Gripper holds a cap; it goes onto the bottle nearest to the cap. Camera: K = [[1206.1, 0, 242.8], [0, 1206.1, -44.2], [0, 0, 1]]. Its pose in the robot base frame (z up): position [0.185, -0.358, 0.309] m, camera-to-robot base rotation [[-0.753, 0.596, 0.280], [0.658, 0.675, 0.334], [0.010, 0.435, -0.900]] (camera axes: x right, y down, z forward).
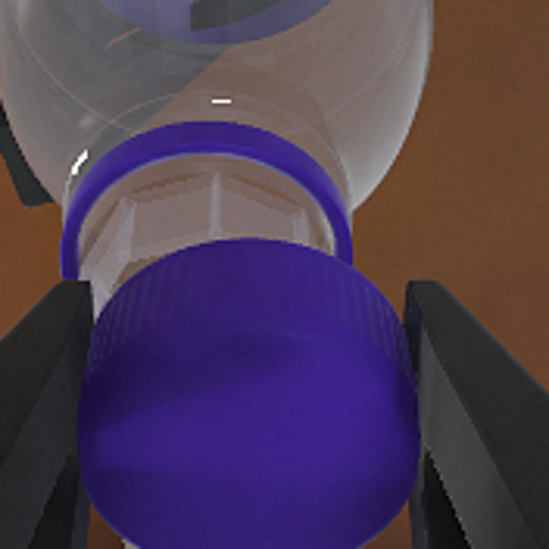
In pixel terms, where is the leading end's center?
(248, 365)
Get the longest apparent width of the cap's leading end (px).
321 px
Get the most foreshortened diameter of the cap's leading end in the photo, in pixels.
245 px
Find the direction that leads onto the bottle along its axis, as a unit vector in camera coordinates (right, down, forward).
[-0.01, -0.44, 0.90]
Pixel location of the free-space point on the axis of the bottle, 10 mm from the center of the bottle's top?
(203, 421)
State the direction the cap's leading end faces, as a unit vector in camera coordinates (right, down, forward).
[0.00, -0.42, 0.91]
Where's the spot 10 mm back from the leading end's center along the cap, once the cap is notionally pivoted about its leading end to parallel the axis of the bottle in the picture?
(249, 453)
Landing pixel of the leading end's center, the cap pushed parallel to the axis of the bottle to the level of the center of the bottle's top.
(248, 358)
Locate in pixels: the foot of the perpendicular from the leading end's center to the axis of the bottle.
(205, 342)
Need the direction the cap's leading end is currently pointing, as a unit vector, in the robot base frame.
[0.00, 0.02, -1.00]
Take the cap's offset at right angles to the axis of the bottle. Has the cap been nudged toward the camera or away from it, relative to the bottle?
Away from it
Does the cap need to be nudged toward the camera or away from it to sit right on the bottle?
Toward it
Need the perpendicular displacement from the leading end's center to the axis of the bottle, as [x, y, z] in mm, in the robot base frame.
[1.1, -4.7, 0.0]
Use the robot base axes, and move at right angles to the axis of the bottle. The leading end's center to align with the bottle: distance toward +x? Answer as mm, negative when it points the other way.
1
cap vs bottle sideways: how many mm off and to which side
4 mm, right
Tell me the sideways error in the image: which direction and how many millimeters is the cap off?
Right, 4 mm
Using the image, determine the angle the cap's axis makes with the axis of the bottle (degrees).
1°
